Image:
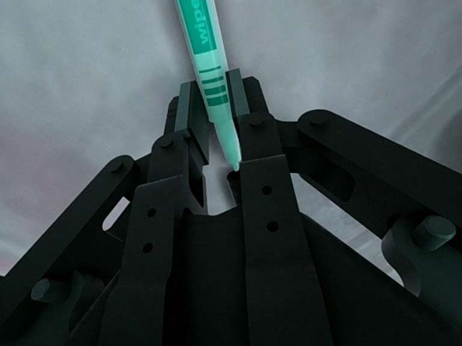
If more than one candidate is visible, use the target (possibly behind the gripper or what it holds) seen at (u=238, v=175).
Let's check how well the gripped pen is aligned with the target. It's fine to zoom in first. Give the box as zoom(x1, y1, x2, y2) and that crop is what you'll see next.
zoom(180, 100, 280, 200)
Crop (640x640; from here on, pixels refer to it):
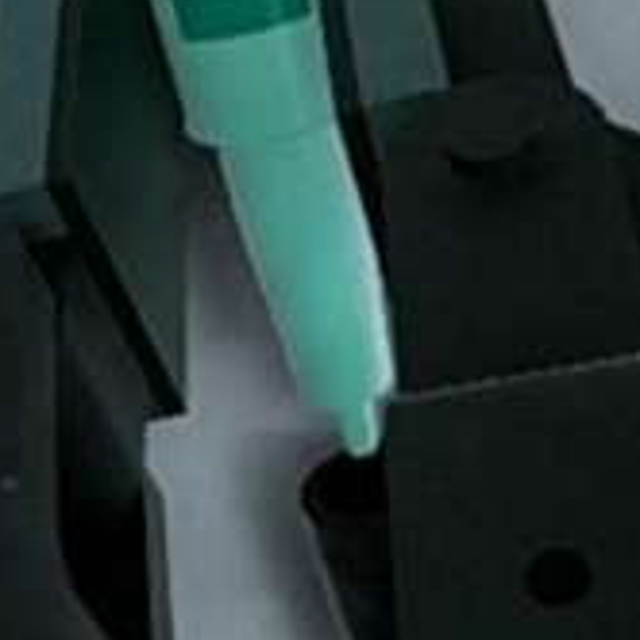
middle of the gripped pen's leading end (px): (363, 451)
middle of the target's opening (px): (374, 480)
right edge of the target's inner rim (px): (431, 466)
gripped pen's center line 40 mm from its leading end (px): (269, 72)
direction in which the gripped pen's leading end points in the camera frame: [0.21, 0.81, 0.55]
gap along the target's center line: 5.1 mm
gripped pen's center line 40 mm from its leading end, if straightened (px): (266, 71)
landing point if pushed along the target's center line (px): (373, 492)
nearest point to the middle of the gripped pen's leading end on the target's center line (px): (363, 440)
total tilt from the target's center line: 1.1 deg
